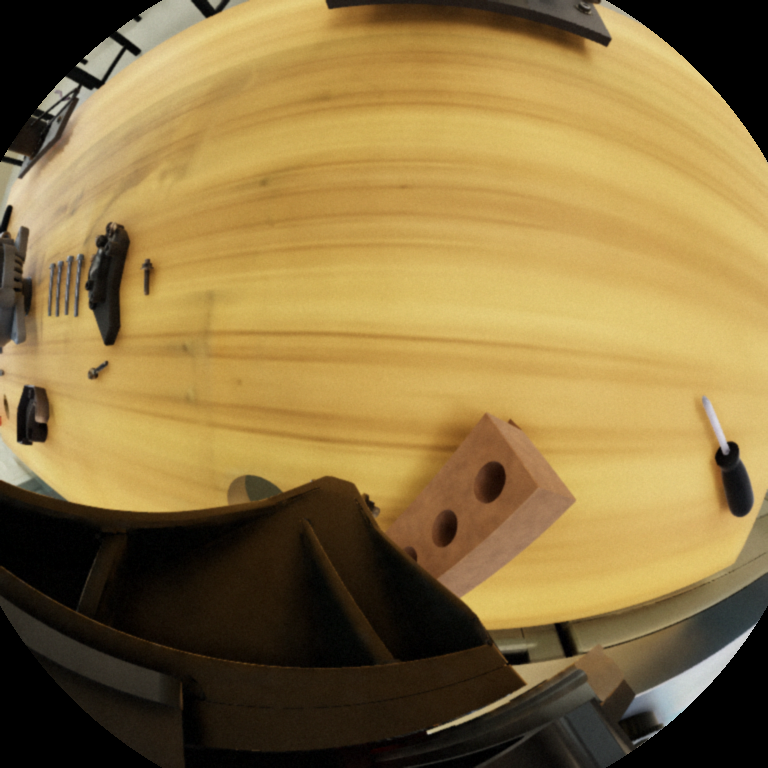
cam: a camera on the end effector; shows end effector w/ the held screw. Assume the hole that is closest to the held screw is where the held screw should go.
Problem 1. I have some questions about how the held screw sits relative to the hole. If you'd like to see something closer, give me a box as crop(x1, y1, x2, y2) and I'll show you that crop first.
crop(350, 470, 490, 610)
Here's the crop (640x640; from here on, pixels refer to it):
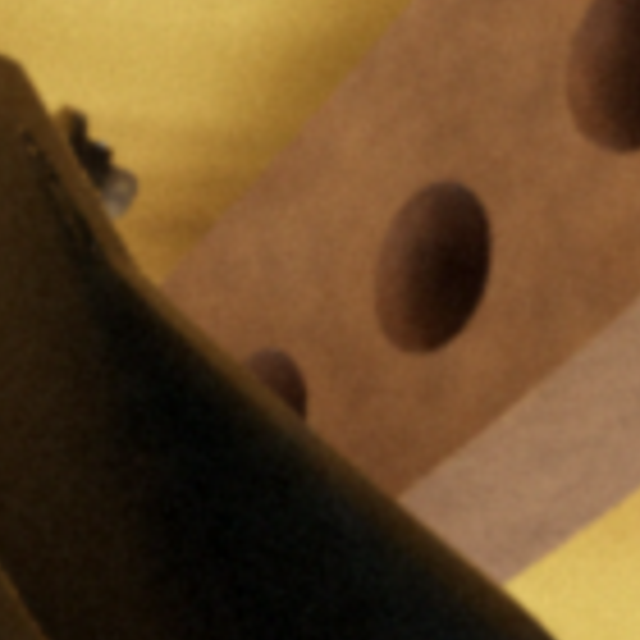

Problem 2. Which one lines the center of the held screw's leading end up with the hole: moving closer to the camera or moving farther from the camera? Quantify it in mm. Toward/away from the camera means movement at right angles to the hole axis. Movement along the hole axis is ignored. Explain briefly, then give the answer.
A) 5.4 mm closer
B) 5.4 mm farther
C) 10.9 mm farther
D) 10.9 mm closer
Leading end at [127, 197], hole at [430, 267]
Gap along the axis ≈ 27.3 mm
Pushed straight in, it lands at [393, 261]
Its miss has a component of 37.2 px farther from the camera
Scale that way ≈ 6.83 px/mm
Offset = 37.2 / 6.83 = 5.4 mm
Answer: A

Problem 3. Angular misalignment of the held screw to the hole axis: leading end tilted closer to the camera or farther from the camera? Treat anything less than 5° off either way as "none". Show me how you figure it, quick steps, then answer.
If it were straight, the held screw would be seen about 64° from end-on
It's seen about 72° from end-on
Its rear end leans 72 - 64 = 8° farther from the camera, so its leading end points closer to the camera
Answer: Closer

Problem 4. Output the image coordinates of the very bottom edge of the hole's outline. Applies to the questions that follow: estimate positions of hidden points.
[407, 353]

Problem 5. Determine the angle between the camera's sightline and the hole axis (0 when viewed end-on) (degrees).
52

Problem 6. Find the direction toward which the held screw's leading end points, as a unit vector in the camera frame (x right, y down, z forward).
[0.87, 0.47, 0.15]

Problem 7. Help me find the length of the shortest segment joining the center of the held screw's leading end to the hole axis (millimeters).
5.5
